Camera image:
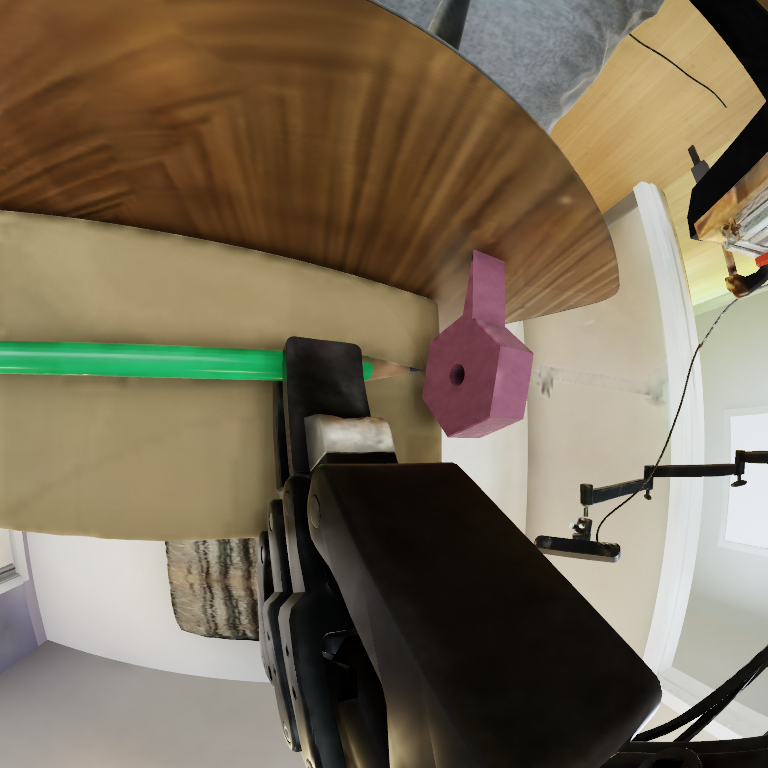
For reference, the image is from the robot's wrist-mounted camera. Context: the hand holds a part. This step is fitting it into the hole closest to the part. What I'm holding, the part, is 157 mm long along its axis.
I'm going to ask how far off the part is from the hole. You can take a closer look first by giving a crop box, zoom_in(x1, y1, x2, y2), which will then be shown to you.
zoom_in(350, 300, 500, 450)
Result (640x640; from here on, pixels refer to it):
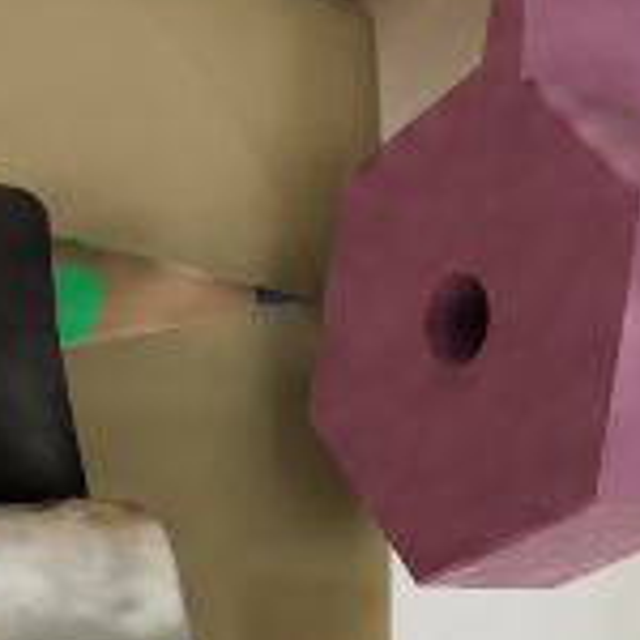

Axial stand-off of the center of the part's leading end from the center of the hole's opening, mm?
15.6 mm

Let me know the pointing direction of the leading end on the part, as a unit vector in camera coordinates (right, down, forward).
[0.86, 0.02, 0.51]

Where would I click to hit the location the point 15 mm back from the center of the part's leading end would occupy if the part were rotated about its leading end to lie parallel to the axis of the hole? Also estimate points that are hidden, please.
(144, 281)

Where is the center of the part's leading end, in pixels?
(309, 303)

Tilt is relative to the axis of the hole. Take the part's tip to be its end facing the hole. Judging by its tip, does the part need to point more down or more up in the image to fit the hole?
down

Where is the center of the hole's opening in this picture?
(456, 319)

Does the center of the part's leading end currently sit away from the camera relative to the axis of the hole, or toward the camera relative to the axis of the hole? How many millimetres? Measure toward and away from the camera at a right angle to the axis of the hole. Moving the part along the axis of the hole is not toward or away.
Toward, 0.4 mm

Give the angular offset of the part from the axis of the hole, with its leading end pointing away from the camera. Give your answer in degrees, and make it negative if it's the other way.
2.2

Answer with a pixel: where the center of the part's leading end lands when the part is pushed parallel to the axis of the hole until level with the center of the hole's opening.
(458, 323)

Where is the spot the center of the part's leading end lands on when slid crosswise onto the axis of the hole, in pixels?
(307, 298)
